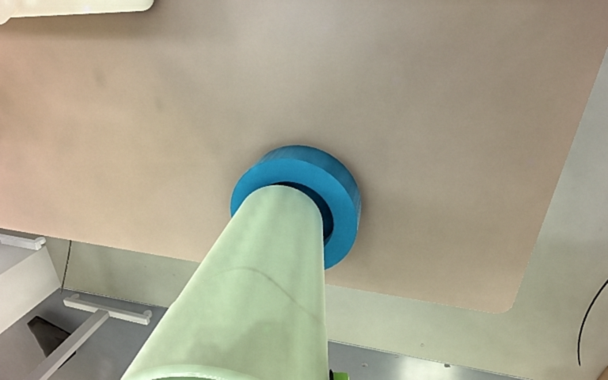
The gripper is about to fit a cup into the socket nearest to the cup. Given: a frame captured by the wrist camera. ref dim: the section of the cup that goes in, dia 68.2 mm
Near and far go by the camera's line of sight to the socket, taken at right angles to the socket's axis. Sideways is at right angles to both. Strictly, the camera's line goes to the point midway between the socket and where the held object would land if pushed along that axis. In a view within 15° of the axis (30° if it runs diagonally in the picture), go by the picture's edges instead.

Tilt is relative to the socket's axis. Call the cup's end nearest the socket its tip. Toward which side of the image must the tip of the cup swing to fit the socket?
Right
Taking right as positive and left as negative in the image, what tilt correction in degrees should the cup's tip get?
8°
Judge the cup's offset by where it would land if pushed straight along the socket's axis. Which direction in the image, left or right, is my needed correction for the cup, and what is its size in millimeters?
Right, 7.1 mm
